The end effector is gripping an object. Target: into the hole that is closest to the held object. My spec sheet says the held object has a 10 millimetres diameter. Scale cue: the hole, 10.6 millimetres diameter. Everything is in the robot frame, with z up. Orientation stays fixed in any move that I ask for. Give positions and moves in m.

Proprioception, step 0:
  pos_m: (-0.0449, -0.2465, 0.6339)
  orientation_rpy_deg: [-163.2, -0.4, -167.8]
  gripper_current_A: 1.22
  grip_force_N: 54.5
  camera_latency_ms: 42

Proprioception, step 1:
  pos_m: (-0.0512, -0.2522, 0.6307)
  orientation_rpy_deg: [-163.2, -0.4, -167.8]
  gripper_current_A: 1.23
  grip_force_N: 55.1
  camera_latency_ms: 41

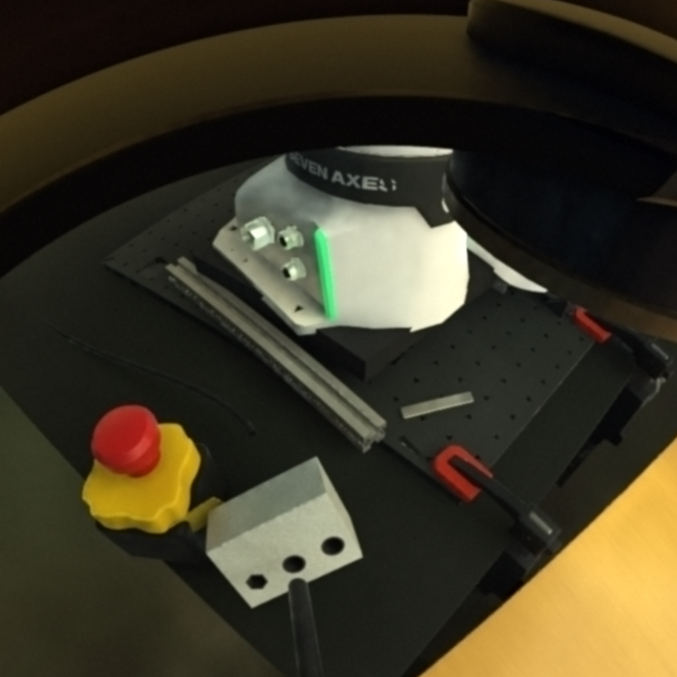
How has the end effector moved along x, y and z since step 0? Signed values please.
(-0.0063, -0.0057, -0.0032)
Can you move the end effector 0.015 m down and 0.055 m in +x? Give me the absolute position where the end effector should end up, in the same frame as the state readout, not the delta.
(0.0038, -0.2522, 0.6157)
